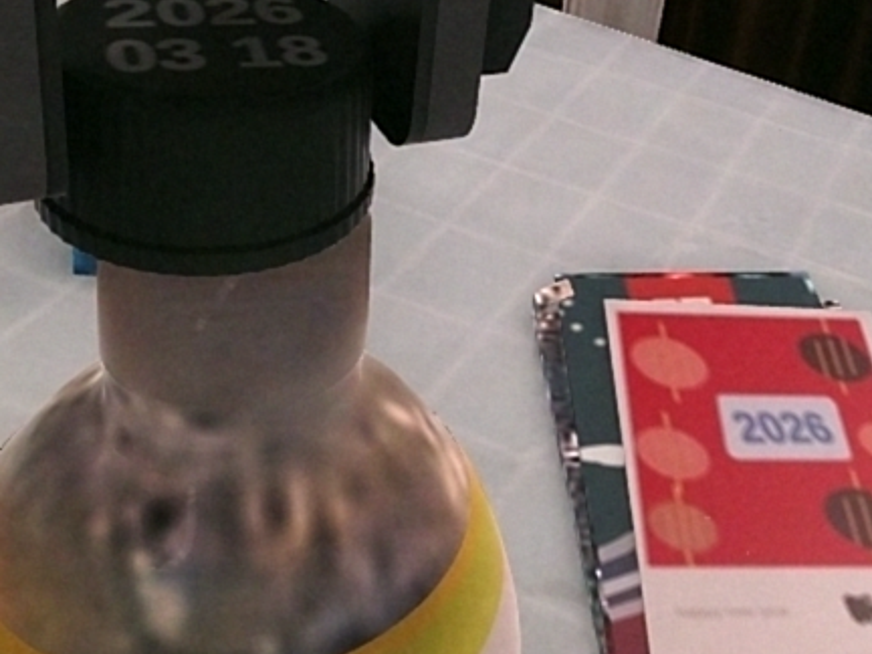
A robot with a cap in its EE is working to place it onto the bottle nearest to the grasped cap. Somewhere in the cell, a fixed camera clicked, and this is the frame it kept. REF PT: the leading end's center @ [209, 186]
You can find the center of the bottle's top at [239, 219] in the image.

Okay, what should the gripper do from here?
Shift the cap 2.7 mm right and 2.1 mm to the near side. Then slide it straight on.
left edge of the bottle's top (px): [95, 220]
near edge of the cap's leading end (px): [207, 279]
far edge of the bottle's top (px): [238, 152]
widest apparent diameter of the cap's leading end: 341 px
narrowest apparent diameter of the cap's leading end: 170 px
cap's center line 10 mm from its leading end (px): [210, 96]
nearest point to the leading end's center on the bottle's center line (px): [239, 198]
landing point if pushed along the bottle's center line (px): [209, 207]
